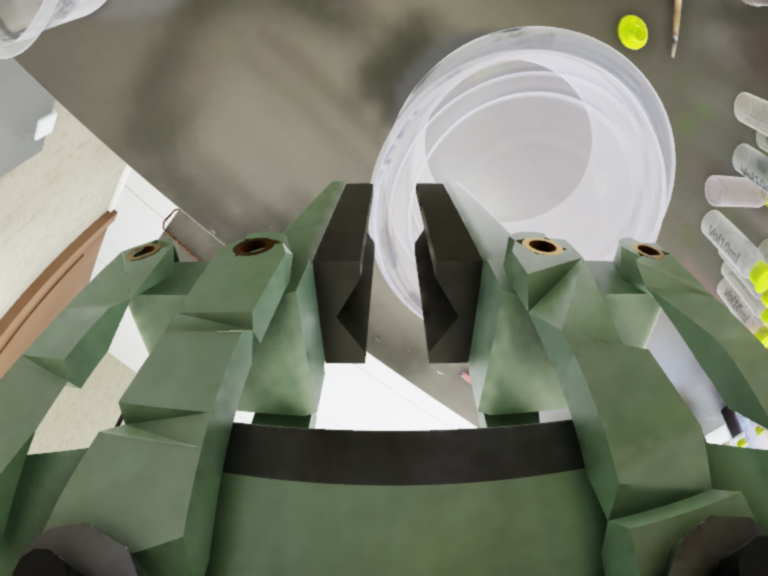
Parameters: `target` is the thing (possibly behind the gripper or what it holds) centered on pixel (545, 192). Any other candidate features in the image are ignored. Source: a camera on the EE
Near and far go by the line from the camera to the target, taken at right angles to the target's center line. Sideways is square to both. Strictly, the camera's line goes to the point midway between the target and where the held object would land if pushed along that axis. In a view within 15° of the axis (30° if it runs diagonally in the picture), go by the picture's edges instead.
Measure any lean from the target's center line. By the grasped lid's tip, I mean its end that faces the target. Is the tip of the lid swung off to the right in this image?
No.
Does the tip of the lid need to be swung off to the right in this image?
Yes.
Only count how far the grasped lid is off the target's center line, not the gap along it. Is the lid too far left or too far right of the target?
left
